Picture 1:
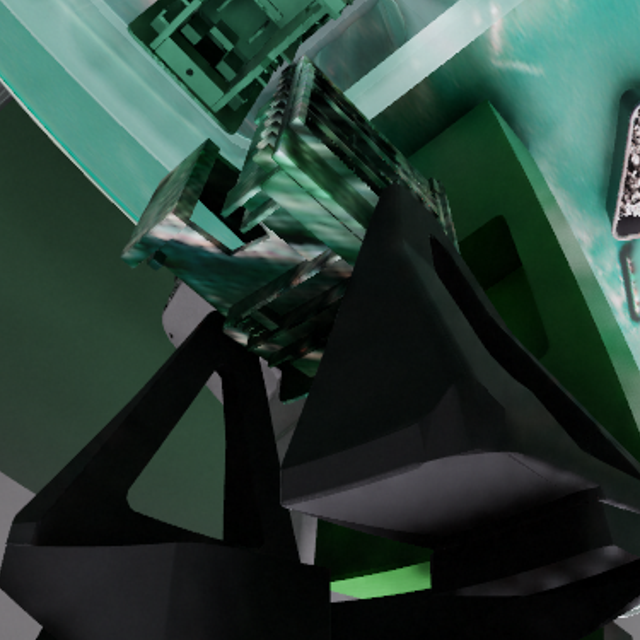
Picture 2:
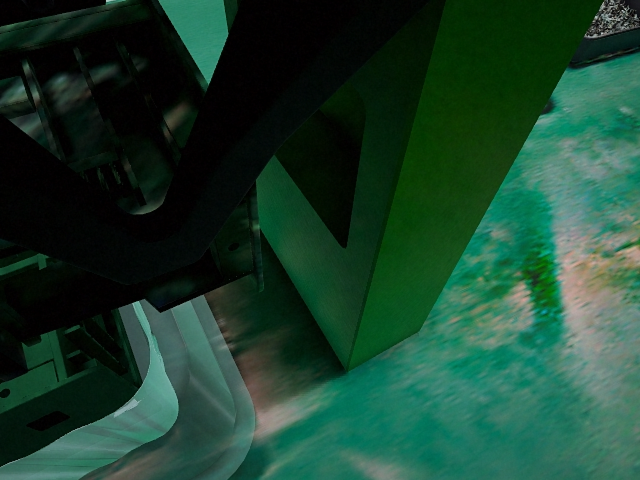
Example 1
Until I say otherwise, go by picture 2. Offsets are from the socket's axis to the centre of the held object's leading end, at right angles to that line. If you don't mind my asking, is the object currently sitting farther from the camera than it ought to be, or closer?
closer
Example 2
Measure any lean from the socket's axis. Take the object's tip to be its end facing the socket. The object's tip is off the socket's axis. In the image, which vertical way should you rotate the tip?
Up
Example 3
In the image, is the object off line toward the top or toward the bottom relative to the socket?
Toward the bottom
